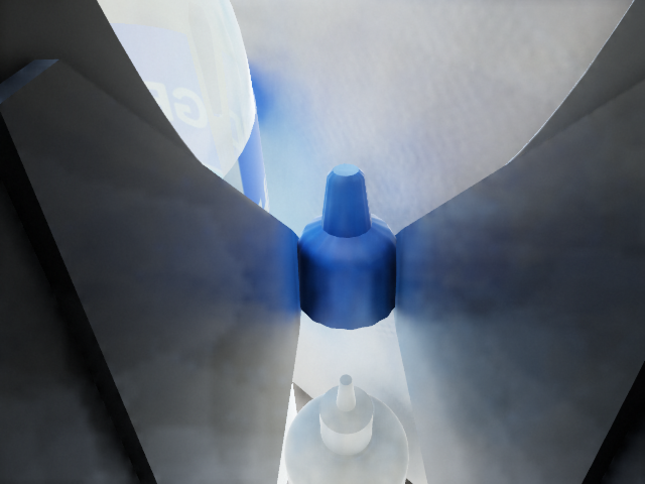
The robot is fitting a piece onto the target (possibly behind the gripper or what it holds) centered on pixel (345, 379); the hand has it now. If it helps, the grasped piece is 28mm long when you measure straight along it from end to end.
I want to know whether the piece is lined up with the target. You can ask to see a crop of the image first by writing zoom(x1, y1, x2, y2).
zoom(230, 100, 530, 400)
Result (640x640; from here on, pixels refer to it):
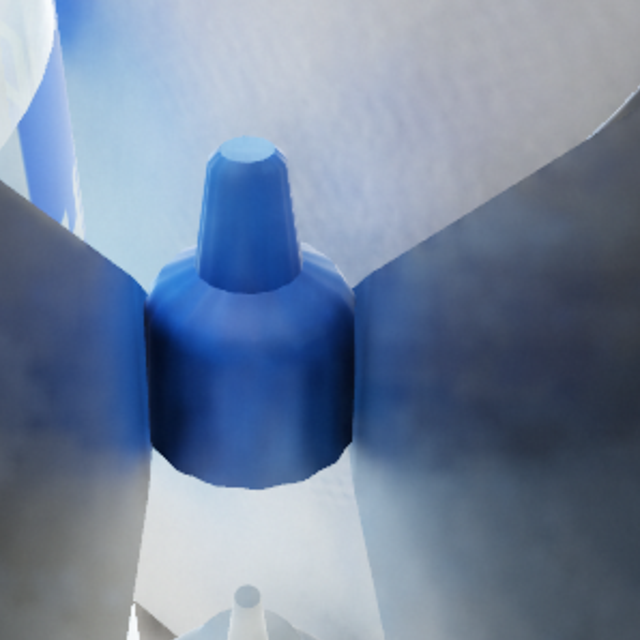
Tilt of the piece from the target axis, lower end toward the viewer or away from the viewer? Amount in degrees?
9 degrees toward
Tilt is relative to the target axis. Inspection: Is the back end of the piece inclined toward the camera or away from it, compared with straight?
The back end is inclined 9° away from the camera.
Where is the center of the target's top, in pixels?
(247, 596)
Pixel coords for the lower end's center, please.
(250, 414)
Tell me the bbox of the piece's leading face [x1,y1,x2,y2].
[143, 348, 357, 490]
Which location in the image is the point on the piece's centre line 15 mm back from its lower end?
(249, 282)
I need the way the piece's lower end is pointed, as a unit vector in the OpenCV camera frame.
[0.04, 0.81, 0.58]
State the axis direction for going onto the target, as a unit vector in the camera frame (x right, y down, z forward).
[0.03, 0.71, 0.70]
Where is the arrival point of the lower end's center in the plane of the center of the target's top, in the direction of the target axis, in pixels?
(251, 594)
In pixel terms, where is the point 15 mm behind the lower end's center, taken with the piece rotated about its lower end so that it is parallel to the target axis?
(250, 300)
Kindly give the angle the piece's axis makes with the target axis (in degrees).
9
